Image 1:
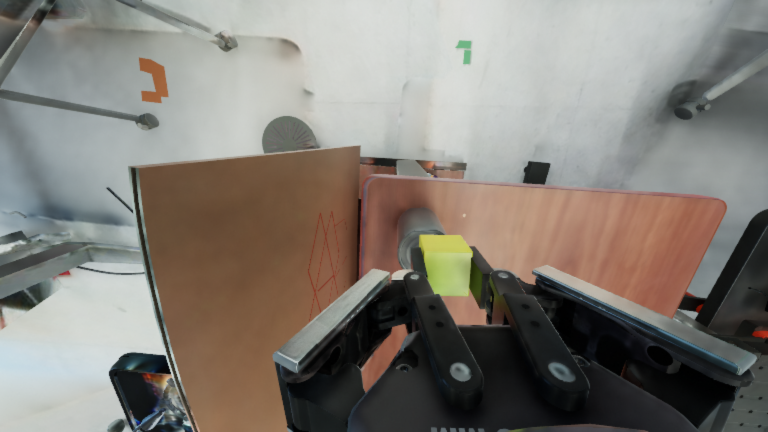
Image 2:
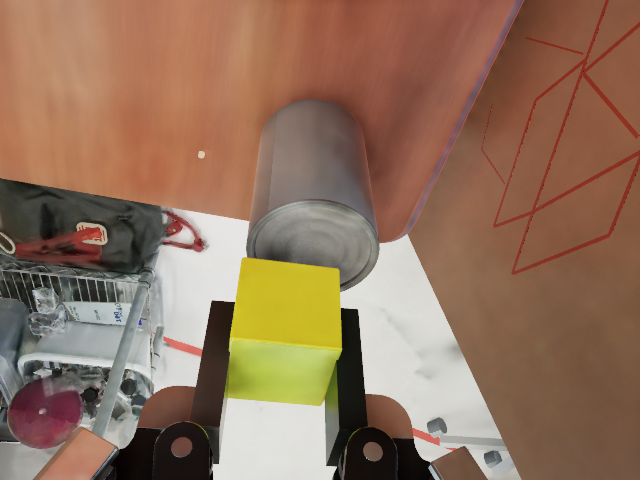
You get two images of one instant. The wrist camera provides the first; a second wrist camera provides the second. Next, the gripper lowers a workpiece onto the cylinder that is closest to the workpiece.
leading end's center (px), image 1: [438, 254]
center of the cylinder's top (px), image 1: [425, 254]
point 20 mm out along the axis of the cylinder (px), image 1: [428, 267]
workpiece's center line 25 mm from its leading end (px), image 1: [445, 271]
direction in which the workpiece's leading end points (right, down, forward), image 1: [0.04, -0.27, 0.96]
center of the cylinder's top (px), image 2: [312, 251]
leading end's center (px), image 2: [284, 294]
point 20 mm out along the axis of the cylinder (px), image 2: [313, 298]
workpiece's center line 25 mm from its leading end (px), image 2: [280, 364]
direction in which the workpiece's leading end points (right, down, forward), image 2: [0.00, -0.70, 0.71]
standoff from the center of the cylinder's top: 13.6 mm
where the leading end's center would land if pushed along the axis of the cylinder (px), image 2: [286, 263]
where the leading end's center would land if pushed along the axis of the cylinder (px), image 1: [435, 246]
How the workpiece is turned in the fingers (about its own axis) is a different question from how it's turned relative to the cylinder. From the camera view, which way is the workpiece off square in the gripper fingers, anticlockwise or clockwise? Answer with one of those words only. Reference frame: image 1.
clockwise
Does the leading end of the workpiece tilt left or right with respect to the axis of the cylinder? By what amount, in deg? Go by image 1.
left, 1°
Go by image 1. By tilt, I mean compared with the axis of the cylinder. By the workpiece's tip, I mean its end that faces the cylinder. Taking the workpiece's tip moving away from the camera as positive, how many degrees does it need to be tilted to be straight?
-2°
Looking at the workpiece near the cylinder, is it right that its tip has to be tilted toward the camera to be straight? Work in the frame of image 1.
Yes
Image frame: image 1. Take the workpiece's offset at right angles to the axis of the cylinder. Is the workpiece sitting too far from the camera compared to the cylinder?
No
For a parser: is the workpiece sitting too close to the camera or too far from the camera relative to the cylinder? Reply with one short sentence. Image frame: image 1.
It is too close to the camera.
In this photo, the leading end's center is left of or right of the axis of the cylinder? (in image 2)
left
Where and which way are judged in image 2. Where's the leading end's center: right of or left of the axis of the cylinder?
left
